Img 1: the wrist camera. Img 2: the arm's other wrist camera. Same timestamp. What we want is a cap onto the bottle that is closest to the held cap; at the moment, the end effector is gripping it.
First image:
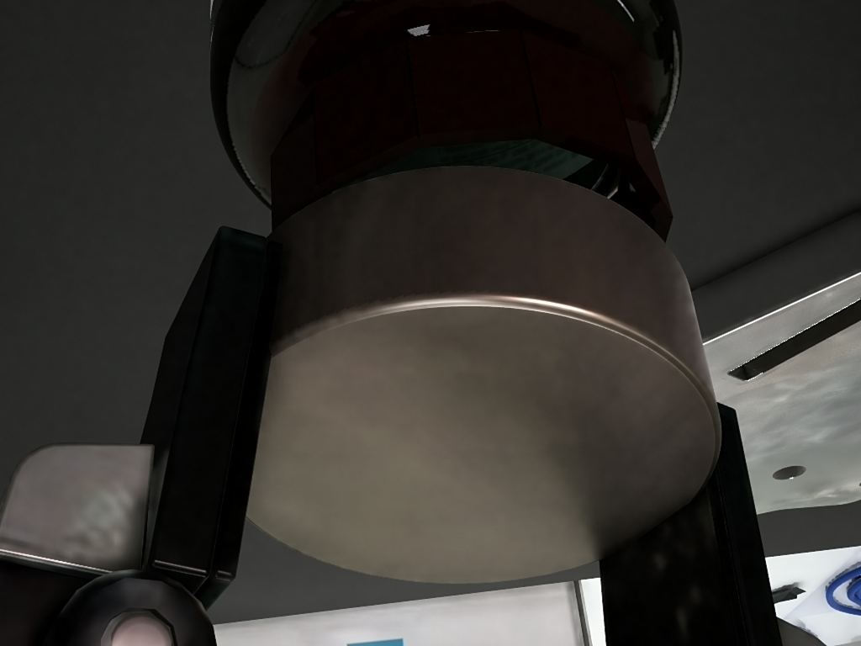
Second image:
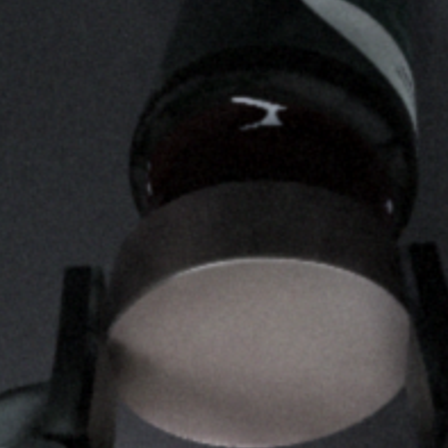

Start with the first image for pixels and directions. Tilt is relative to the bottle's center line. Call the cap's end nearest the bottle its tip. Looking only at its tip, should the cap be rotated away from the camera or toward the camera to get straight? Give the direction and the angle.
Toward the camera, 8°
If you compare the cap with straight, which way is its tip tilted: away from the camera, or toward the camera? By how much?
Away from the camera, 8 degrees
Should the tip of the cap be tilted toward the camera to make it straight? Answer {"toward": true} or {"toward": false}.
{"toward": true}
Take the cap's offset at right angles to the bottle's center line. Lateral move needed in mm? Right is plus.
3 mm
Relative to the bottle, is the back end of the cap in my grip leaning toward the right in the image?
No
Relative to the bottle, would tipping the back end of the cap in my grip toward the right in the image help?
Yes
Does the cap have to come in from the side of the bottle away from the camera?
Yes
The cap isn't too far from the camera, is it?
Yes, it is.
